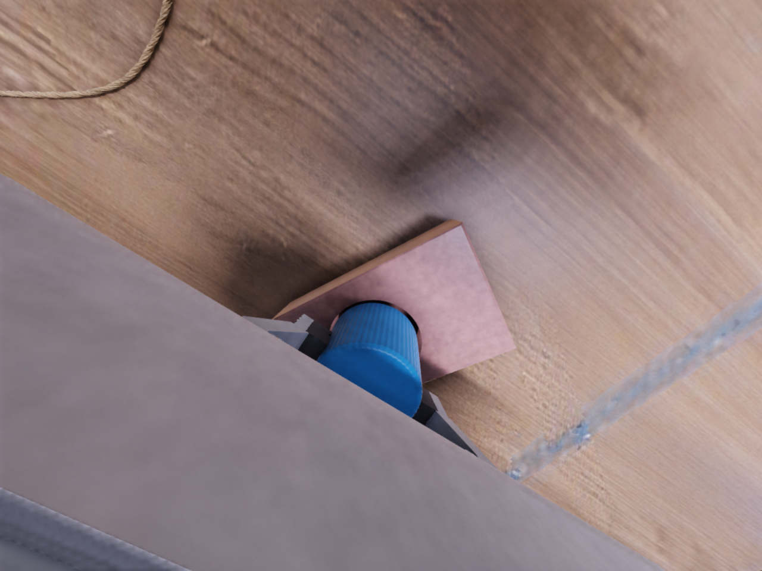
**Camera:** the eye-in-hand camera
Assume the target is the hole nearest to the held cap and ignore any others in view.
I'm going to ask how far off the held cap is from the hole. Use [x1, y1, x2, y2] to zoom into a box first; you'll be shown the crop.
[290, 250, 450, 410]
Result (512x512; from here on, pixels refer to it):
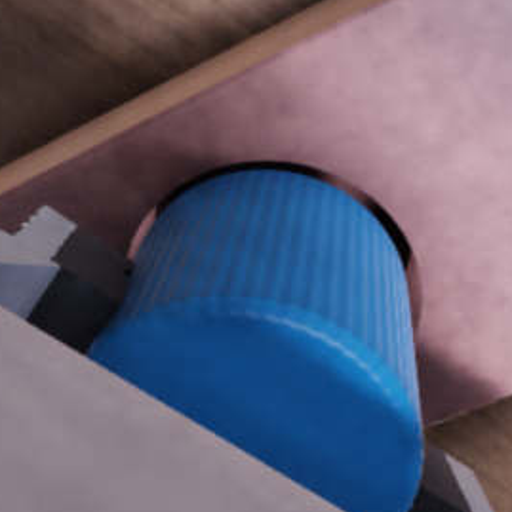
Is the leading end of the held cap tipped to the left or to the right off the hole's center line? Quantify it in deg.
0 degrees
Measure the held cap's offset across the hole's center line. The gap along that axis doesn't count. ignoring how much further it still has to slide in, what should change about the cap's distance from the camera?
make it farther
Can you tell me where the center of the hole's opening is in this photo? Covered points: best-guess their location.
(271, 299)
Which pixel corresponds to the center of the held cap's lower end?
(269, 295)
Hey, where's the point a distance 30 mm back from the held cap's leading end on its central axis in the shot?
(242, 439)
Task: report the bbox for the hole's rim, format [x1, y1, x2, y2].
[124, 160, 422, 421]
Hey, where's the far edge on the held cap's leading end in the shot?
(249, 405)
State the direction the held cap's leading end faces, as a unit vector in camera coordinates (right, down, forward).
[0.07, -0.33, 0.94]
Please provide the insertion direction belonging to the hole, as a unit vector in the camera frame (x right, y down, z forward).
[0.07, -0.32, 0.95]
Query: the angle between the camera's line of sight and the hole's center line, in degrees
33 degrees
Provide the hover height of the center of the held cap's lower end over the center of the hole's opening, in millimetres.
2.1 mm
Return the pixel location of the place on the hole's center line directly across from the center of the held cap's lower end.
(270, 306)
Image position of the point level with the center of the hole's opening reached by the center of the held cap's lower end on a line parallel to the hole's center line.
(270, 288)
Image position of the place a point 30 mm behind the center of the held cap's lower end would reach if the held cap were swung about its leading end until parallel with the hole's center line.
(243, 437)
